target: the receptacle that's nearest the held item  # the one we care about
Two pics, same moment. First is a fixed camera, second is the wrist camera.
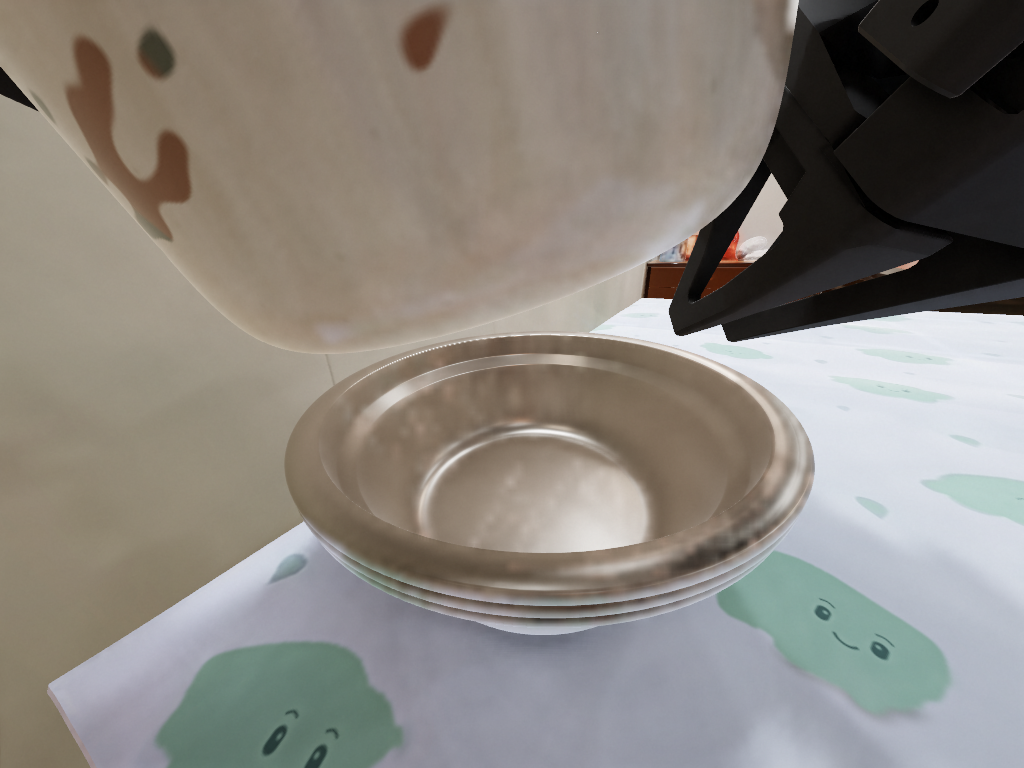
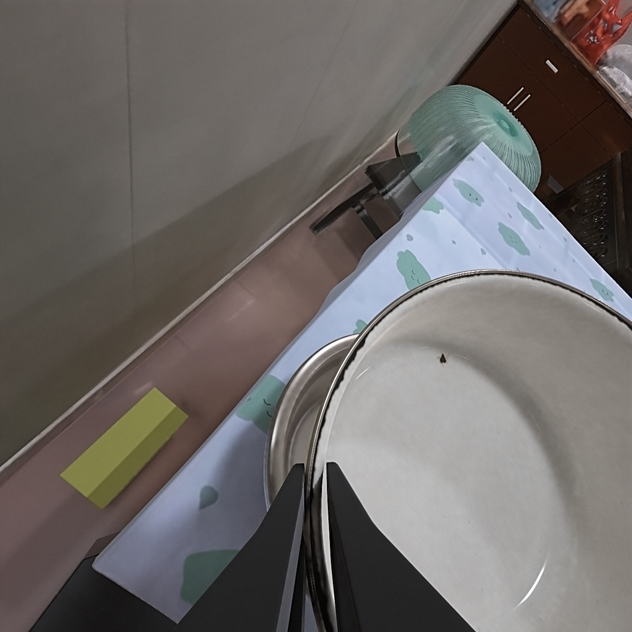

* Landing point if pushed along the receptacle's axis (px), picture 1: (502, 392)
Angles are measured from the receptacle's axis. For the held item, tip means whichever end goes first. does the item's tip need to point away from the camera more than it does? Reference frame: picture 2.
no
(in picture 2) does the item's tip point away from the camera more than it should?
yes
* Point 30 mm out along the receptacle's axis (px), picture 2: (432, 459)
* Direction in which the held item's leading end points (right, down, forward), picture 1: [0.29, 0.82, 0.49]
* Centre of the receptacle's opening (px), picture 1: (532, 382)
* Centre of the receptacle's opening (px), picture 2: (399, 460)
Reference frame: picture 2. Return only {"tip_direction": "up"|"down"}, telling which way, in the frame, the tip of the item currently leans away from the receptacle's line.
{"tip_direction": "up"}
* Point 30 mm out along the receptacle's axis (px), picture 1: (531, 312)
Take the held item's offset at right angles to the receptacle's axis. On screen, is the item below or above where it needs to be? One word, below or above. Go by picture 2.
below
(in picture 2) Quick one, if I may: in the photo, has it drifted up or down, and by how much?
Down, 7.5 mm
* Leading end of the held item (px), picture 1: (494, 263)
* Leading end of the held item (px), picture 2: (441, 474)
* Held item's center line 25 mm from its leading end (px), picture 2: (471, 481)
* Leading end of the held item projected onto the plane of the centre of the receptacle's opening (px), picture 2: (383, 473)
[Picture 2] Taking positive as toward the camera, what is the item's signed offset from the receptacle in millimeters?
+13.6 mm
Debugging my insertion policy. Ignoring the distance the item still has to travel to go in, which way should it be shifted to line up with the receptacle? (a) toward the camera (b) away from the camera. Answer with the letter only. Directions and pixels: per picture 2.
b
